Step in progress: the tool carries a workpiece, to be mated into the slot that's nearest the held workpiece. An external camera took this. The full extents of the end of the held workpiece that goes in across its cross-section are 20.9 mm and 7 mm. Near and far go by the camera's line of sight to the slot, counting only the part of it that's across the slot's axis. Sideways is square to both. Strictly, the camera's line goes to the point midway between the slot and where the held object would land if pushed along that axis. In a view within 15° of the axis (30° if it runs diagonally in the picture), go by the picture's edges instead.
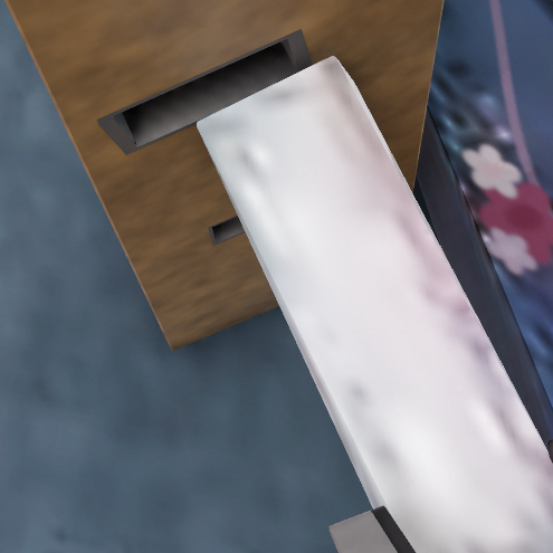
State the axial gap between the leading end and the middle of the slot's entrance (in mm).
1

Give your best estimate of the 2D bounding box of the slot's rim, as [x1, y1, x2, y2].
[114, 40, 299, 146]

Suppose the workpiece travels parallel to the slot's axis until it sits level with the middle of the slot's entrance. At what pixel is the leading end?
[264, 86]

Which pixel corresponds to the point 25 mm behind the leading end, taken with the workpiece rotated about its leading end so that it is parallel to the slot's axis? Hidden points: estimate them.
[355, 255]

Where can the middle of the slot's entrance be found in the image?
[208, 95]

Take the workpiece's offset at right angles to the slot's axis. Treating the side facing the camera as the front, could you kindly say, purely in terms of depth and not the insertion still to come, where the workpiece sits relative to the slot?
Behind it

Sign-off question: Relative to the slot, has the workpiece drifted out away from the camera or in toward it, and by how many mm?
Out away from the camera, 5 mm

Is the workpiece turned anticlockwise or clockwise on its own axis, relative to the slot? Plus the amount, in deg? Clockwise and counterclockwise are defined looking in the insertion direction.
7° anticlockwise

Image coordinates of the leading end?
[268, 94]

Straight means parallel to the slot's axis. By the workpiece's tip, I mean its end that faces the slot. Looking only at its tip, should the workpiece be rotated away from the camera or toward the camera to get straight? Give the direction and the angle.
Away from the camera, 9°

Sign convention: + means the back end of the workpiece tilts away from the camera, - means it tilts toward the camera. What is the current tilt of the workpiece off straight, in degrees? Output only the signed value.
+9

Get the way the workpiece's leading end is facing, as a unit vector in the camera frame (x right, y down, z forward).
[-0.35, -0.89, 0.31]

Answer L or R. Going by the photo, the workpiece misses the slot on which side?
R
